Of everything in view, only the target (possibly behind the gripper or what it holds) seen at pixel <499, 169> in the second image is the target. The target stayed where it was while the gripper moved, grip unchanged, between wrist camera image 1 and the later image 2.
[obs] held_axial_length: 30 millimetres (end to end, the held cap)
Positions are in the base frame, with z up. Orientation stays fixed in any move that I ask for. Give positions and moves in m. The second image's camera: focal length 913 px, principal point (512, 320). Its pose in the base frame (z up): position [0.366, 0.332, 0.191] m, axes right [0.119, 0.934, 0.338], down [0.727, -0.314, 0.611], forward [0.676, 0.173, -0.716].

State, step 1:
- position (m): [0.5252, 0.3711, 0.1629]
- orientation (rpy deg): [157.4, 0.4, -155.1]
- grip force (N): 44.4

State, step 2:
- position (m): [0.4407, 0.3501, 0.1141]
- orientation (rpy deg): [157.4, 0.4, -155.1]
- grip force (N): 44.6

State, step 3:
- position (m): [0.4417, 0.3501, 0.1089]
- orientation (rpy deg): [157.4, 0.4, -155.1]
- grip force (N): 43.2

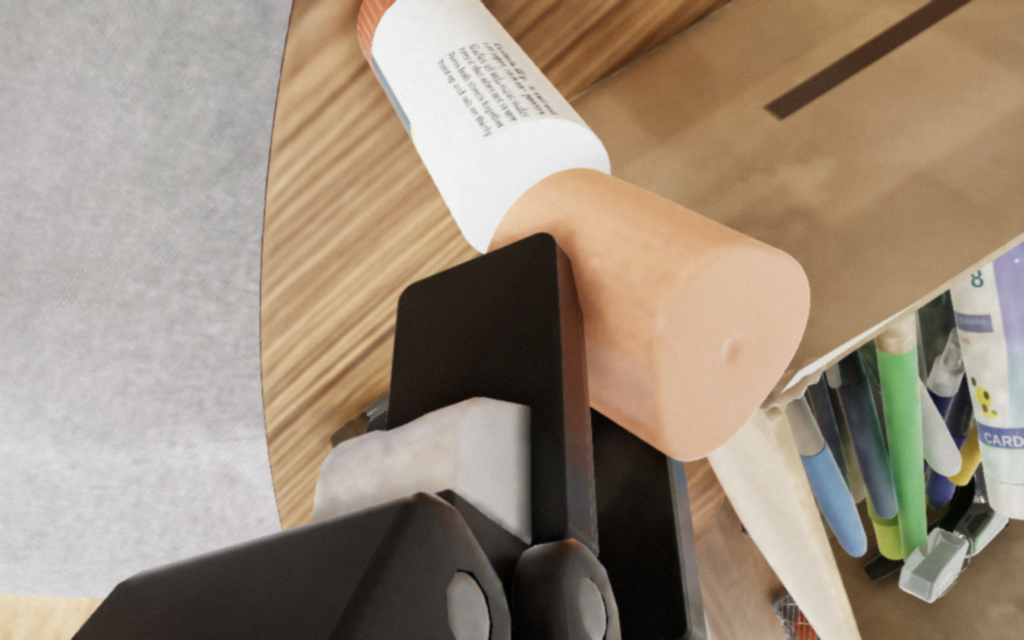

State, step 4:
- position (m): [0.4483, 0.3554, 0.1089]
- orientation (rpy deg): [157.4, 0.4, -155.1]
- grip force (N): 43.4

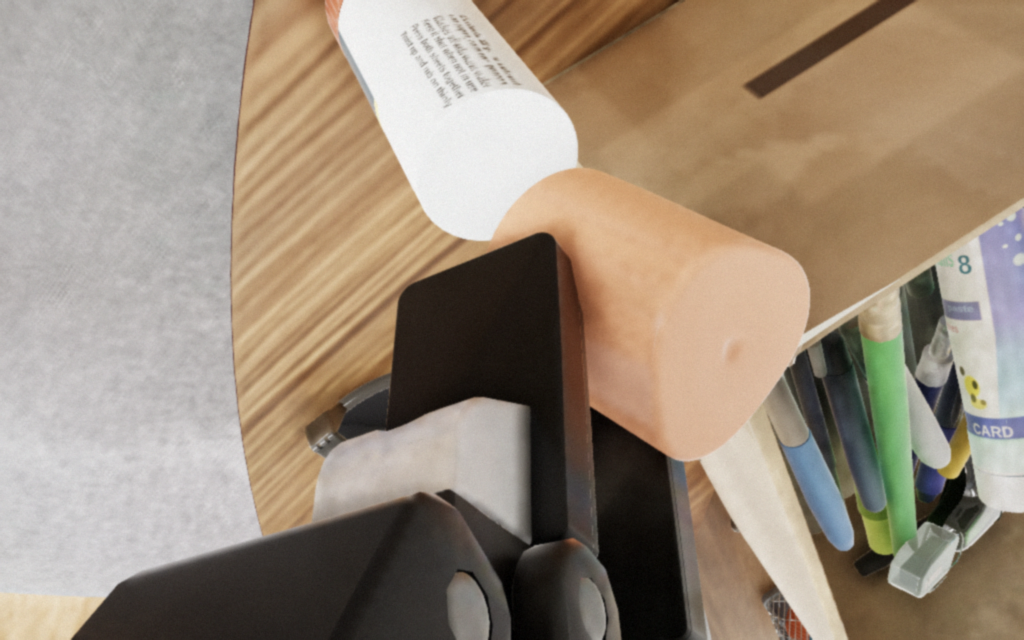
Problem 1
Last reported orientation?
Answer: [157.4, 0.4, -155.1]
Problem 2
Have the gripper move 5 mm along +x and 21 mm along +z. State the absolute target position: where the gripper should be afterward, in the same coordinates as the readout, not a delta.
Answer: [0.4533, 0.3554, 0.1299]
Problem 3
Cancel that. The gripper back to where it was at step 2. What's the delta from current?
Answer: [-0.0076, -0.0053, 0.0052]
